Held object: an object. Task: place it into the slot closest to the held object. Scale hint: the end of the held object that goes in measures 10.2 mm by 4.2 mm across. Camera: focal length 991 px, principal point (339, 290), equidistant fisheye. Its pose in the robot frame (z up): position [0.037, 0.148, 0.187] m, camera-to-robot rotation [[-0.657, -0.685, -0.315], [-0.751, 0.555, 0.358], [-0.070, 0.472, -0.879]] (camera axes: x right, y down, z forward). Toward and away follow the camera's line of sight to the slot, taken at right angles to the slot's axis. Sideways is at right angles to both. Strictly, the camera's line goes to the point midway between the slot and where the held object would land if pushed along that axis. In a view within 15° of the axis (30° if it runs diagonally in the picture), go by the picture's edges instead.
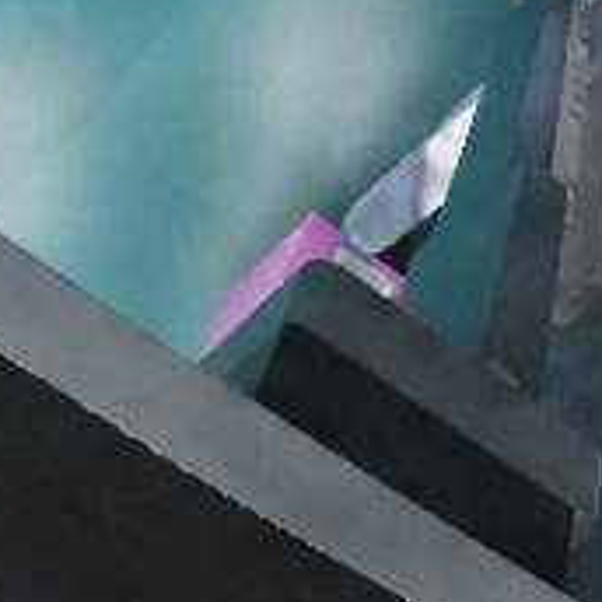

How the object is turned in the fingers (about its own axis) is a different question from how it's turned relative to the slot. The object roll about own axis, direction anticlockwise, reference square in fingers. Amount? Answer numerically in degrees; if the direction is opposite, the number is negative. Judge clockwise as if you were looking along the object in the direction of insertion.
-1.6

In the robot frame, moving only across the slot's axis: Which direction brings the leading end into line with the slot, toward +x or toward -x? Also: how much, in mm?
5.4 mm -x

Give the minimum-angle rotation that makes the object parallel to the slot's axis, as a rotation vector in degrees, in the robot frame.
[-2, 0, 0]

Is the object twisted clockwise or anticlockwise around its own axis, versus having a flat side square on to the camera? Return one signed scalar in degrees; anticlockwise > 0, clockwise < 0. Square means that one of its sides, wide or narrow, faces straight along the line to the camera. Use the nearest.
17.5

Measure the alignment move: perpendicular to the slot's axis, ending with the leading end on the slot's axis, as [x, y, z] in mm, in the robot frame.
[-5.4, 0.5, 3.6]

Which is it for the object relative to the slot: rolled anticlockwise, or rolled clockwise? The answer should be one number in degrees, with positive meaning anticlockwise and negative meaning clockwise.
-0.5
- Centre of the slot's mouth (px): (363, 277)
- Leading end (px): (353, 243)
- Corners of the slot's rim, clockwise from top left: (344, 250), (390, 284), (382, 304), (335, 270)
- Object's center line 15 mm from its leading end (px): (399, 202)
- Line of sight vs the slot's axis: 44.5°
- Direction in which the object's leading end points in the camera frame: [-0.54, 0.45, 0.71]
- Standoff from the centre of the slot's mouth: 1.9 mm
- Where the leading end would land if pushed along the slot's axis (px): (347, 247)
